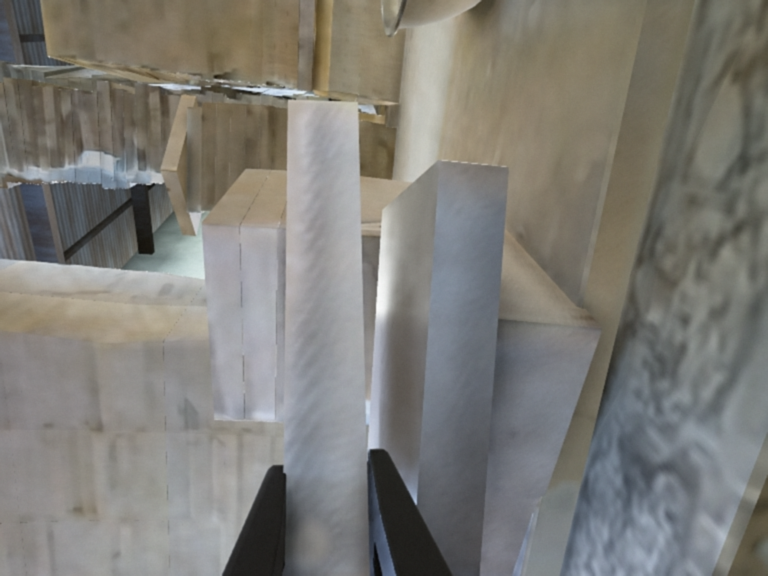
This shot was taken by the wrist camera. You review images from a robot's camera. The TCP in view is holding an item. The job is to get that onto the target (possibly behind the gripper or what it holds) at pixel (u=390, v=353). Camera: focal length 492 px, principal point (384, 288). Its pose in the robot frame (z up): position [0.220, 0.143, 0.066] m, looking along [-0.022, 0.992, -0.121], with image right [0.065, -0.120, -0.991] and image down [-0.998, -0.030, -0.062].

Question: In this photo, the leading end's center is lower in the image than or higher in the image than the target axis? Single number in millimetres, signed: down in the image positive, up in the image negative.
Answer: 0.3
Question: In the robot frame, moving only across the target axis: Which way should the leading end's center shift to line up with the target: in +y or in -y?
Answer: +y
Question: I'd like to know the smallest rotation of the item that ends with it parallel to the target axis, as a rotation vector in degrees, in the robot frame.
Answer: [-1, 4, 0]
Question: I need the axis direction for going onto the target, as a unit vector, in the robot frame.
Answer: [0.00, 0.00, -1.00]
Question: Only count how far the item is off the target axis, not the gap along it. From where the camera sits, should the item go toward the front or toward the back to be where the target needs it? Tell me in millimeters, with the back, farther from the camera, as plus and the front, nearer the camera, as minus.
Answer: +8.7 mm
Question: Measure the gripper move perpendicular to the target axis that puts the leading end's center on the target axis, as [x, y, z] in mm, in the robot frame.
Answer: [-1.0, 8.6, 0.0]
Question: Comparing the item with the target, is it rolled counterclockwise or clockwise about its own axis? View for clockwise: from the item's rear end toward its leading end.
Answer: Counterclockwise
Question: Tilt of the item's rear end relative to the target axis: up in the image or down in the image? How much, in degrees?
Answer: Down, 4°
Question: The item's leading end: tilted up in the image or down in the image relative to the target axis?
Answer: Up
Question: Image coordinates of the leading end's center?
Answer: (348, 352)
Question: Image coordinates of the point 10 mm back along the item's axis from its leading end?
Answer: (313, 353)
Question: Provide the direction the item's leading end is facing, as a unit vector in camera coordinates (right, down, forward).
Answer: [0.99, 0.00, 0.13]
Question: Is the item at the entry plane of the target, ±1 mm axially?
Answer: No
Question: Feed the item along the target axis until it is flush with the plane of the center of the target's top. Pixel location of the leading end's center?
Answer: (394, 354)
